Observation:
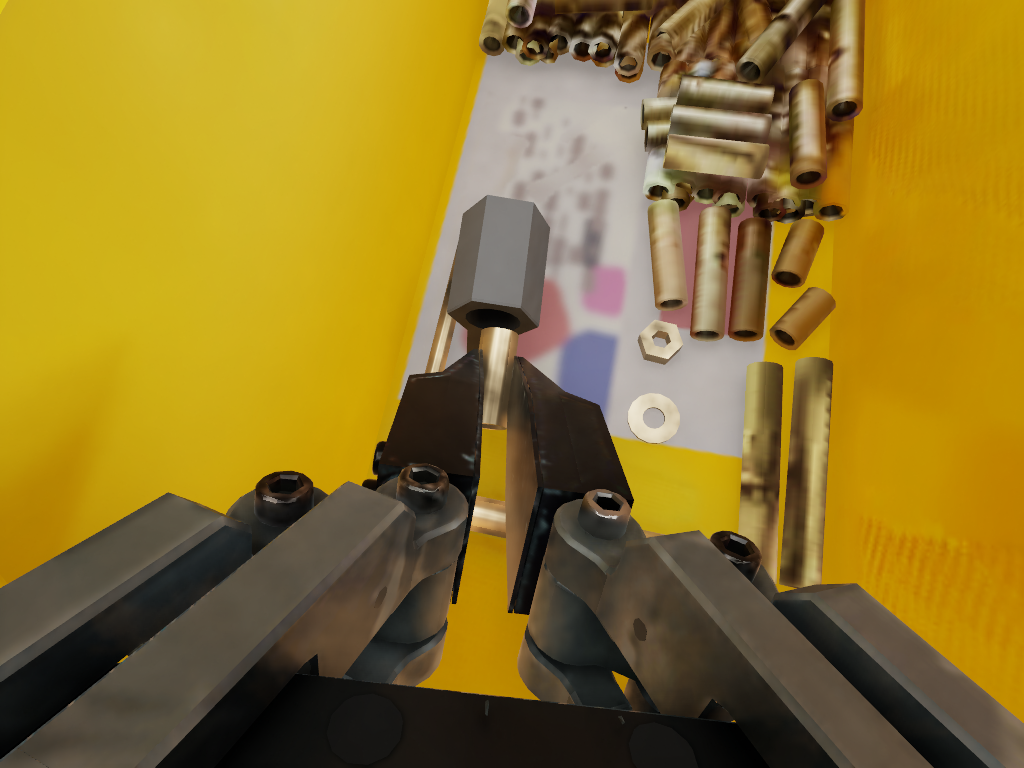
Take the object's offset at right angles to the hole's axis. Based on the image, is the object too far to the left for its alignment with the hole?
No
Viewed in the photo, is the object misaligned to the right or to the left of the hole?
Right
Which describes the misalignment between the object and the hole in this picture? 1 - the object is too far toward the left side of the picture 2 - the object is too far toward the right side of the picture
2
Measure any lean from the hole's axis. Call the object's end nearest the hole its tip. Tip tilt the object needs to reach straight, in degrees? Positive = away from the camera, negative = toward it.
+3°
